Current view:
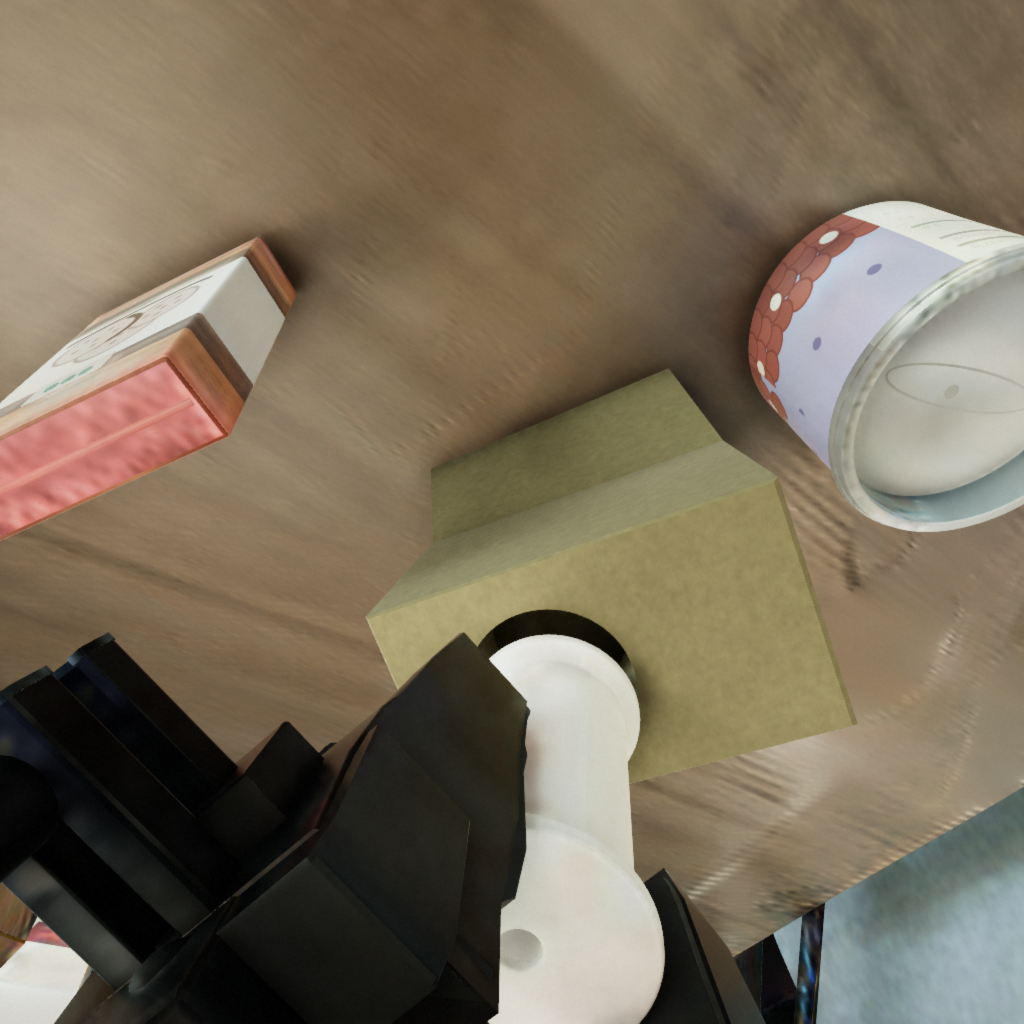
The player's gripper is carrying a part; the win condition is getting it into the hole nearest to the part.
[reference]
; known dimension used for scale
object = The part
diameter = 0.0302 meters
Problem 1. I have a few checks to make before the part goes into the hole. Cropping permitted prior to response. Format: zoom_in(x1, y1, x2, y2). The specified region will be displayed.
zoom_in(260, 474, 810, 1024)
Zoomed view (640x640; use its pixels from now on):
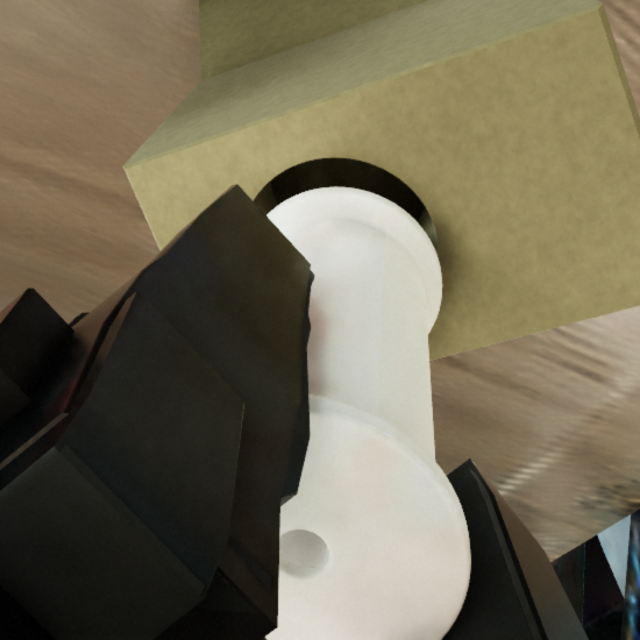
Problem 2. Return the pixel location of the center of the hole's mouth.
[338, 251]
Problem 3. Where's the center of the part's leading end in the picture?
[341, 278]
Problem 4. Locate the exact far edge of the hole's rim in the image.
[325, 338]
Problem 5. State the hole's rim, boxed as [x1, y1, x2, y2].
[241, 157, 438, 340]
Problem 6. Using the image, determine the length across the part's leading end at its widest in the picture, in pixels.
200
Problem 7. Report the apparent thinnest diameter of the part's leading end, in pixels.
178
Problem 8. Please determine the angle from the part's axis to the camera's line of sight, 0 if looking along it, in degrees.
29
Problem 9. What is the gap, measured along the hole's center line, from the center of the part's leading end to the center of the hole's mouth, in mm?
3
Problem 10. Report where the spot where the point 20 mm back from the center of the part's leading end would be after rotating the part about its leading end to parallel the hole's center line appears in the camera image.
[330, 357]
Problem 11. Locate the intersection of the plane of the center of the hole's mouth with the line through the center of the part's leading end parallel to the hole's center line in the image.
[342, 268]
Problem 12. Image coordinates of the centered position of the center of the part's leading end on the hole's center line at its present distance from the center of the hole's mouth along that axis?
[336, 261]
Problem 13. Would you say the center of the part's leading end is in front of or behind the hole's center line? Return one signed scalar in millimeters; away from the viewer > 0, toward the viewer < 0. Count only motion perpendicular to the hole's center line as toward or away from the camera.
+3
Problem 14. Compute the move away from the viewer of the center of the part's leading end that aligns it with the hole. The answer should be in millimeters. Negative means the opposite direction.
-3
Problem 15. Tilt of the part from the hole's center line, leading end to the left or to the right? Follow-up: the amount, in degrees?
0 degrees
